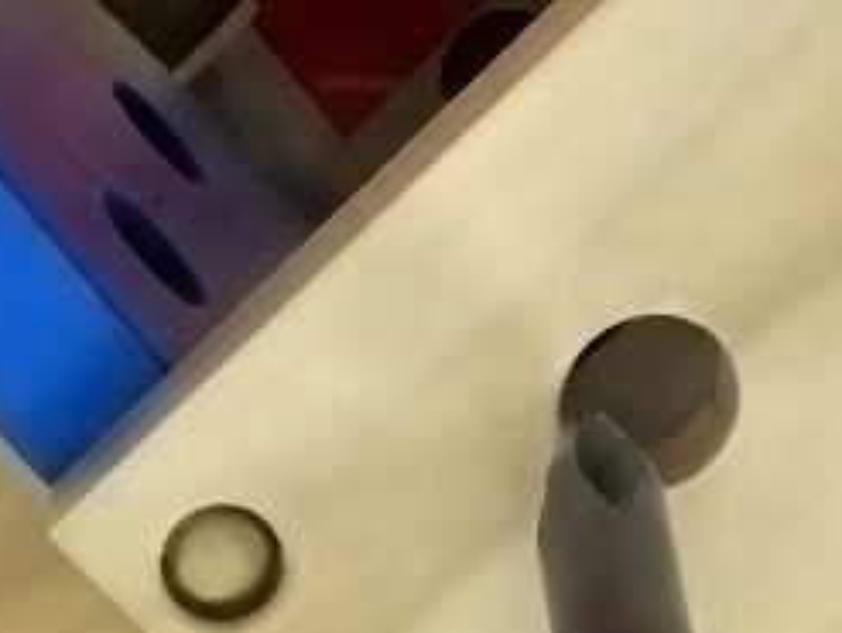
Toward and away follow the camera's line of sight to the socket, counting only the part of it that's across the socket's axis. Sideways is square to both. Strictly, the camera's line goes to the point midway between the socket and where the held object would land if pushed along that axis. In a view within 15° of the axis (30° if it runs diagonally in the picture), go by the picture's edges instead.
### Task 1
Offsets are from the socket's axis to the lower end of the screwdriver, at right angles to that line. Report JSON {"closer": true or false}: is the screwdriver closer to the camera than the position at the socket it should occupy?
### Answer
{"closer": true}
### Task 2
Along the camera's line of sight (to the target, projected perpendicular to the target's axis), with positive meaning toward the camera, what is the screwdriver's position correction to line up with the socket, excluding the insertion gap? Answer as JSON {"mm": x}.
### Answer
{"mm": -2.7}
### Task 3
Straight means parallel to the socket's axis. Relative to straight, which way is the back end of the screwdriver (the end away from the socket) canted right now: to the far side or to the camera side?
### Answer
Far side
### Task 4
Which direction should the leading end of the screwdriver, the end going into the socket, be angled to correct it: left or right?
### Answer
left
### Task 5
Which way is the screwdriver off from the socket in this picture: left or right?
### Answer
left
